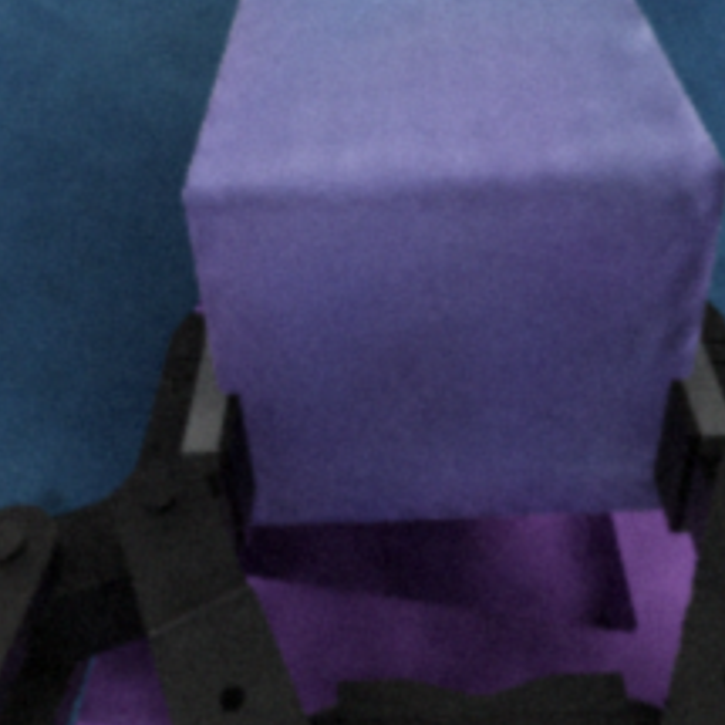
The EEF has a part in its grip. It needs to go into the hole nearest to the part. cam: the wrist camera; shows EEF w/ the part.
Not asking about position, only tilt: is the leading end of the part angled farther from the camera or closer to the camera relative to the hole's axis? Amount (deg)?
8° farther

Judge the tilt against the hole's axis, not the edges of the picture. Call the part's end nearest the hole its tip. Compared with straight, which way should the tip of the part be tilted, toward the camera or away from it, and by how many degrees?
Toward the camera, 8°

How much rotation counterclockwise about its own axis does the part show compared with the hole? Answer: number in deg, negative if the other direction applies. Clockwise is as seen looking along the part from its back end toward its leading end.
+1

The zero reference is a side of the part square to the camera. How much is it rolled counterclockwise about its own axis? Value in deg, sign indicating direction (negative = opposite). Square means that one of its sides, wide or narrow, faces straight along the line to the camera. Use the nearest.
+3

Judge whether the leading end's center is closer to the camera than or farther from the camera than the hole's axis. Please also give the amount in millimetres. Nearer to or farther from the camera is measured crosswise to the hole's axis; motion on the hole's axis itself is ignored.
5.1 mm farther

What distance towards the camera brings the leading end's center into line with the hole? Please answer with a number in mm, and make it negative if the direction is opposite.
+5.1

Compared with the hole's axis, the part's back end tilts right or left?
Left

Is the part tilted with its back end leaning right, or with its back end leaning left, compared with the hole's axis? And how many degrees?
13° left

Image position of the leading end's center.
x=439, y=356

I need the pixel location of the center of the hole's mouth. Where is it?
x=423, y=424

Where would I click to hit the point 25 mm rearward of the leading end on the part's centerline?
x=439, y=260

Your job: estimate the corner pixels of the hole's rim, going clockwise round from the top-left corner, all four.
x=266, y=272, x=567, y=326, x=639, y=634, x=206, y=569

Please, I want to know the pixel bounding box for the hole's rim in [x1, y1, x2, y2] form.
[206, 272, 639, 634]

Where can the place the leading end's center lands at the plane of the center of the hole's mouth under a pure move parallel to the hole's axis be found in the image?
x=423, y=404

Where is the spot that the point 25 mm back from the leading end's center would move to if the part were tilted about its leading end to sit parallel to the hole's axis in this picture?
x=472, y=256

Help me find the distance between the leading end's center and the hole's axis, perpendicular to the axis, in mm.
5.2
